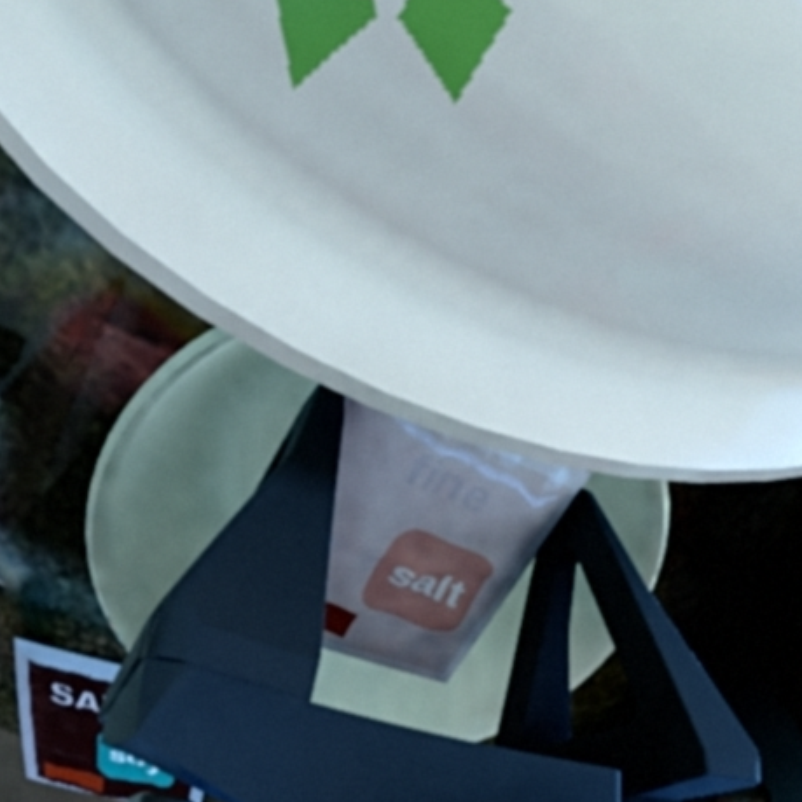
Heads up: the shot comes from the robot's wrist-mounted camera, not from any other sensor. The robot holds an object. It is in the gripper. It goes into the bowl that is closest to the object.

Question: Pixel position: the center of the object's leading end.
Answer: [402, 546]

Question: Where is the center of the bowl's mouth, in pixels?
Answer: [385, 584]

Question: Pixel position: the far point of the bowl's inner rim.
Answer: [413, 753]

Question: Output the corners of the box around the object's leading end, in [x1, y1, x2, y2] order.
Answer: [219, 355, 591, 683]

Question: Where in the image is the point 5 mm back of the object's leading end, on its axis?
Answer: [406, 557]

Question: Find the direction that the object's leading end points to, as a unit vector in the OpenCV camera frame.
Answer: [-0.23, -0.46, 0.86]

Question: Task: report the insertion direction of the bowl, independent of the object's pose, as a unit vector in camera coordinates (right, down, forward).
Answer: [-0.17, -0.52, 0.83]

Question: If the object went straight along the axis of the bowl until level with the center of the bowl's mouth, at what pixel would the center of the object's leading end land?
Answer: [398, 517]

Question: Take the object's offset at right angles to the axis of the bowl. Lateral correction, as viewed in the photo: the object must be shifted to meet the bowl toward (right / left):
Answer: Left

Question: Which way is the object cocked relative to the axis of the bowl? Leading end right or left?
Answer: left

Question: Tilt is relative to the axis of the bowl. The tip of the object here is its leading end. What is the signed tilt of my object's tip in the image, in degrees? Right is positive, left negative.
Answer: -4°

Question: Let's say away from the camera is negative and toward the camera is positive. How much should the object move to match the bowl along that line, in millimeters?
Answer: -20.9 mm

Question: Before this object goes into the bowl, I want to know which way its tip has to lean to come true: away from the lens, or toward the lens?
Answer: Toward the lens

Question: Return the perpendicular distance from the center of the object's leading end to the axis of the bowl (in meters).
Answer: 0.0217 m
